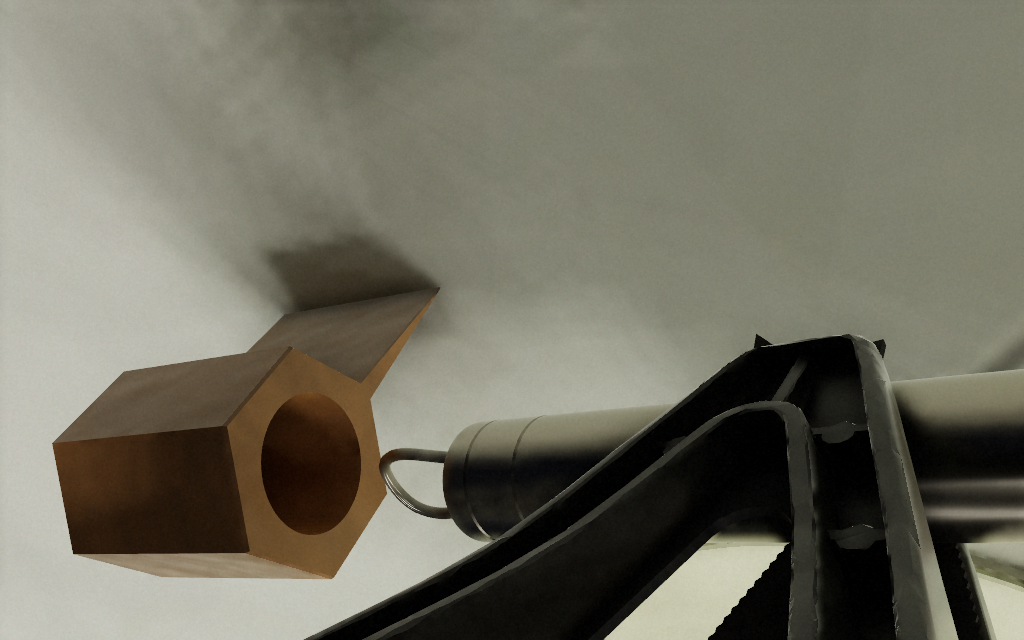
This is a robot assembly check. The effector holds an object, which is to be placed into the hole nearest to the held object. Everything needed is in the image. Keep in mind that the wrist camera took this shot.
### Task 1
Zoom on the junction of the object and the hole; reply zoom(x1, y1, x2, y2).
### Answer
zoom(200, 70, 770, 640)
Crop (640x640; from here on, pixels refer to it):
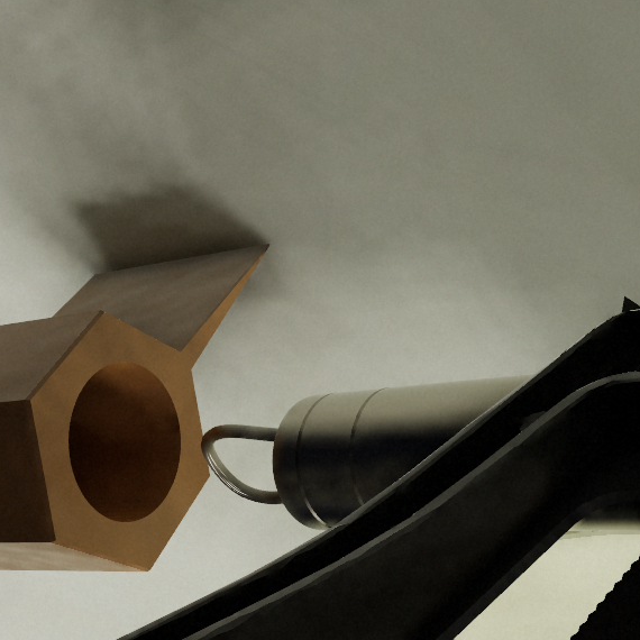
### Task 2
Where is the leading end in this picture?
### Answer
[212, 466]
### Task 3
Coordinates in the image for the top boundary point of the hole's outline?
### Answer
[125, 361]
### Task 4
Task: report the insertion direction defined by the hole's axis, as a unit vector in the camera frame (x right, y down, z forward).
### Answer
[-0.84, 0.12, 0.54]
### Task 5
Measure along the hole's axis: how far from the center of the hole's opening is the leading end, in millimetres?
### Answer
10 mm
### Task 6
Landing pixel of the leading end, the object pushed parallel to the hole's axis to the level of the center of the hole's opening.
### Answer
[153, 469]
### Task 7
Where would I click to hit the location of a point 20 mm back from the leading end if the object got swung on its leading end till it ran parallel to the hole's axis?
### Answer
[349, 460]
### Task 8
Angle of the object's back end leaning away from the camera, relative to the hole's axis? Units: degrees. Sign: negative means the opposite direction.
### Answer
-7
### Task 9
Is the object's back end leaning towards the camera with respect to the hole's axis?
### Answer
yes
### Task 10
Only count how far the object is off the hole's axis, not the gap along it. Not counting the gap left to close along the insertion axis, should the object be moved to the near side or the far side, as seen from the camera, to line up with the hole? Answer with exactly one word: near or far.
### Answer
near
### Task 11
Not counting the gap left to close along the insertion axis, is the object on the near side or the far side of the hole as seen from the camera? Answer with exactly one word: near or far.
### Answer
far
